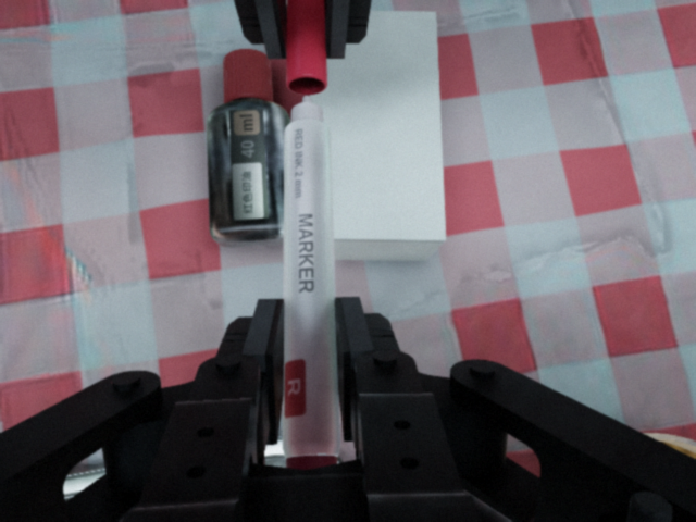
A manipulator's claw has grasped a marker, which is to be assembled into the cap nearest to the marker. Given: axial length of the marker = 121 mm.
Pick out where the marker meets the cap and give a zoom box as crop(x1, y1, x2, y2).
crop(220, 60, 380, 220)
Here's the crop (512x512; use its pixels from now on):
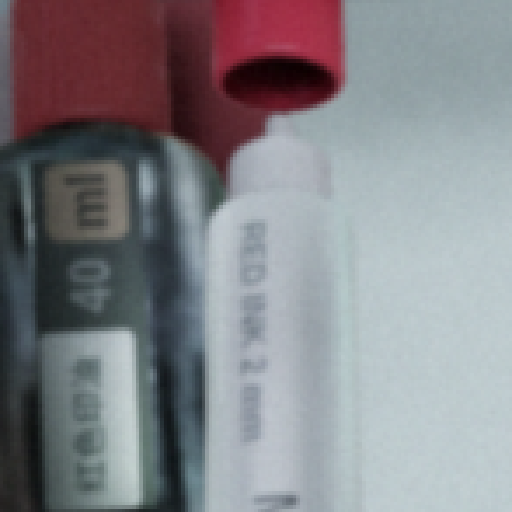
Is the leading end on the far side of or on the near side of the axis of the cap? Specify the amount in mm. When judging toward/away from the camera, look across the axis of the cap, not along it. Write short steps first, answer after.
Leading end at (279, 116), cap at (279, 84)
Gap along the axis ≈ 4.6 mm
Pushed straight in, it lands at (278, 75)
Its miss has a component of 9.6 px to the near side
Scale that way ≈ 4.58 px/mm
Offset = 9.6 / 4.58 = 2.1 mm
Answer: 2.1 mm to the near side
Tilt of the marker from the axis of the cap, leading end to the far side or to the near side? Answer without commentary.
Far side
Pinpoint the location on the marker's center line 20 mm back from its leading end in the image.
(281, 276)
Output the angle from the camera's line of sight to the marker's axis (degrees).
50
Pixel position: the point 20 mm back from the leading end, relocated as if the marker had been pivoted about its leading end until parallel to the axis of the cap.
(281, 299)
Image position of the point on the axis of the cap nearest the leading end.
(280, 125)
